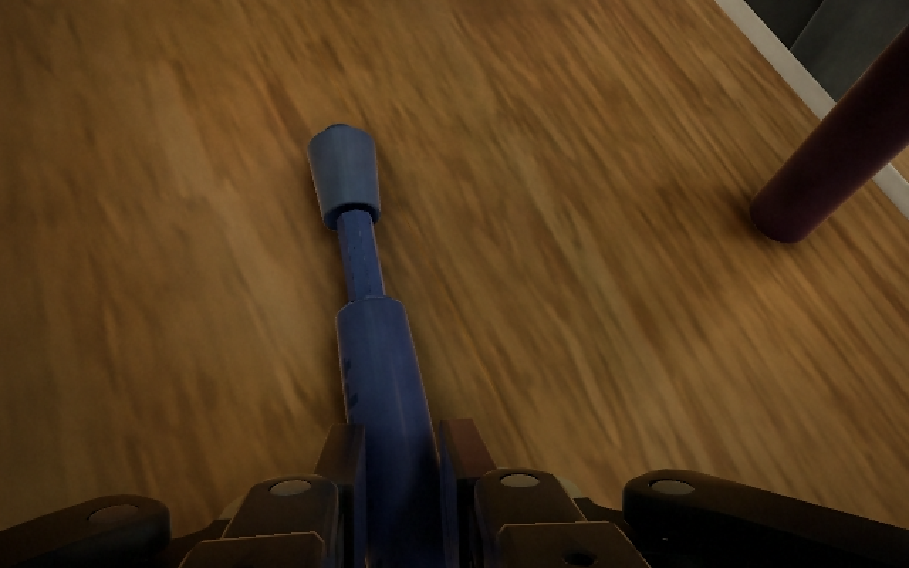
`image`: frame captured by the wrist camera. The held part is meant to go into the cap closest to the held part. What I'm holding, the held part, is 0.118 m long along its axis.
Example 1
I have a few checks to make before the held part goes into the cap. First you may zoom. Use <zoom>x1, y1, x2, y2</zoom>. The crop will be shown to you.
<zoom>250, 160, 450, 360</zoom>
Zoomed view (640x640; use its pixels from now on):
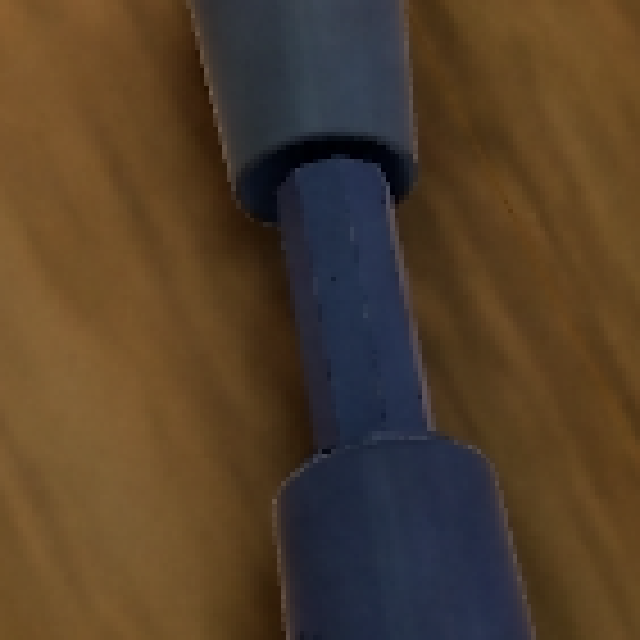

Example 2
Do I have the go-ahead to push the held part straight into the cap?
Yes. It's lined up and straight, so push it straight in.

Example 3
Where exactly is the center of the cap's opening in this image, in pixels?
(327, 185)

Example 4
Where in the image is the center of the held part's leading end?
(333, 189)

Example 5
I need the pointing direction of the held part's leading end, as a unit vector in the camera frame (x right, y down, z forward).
[-0.21, -0.87, 0.44]

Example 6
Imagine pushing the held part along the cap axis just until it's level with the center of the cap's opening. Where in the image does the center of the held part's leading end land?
(330, 173)

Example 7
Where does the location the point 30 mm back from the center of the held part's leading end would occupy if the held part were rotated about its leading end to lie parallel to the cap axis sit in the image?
(388, 533)

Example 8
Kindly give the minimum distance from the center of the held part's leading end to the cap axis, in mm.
1.6 mm
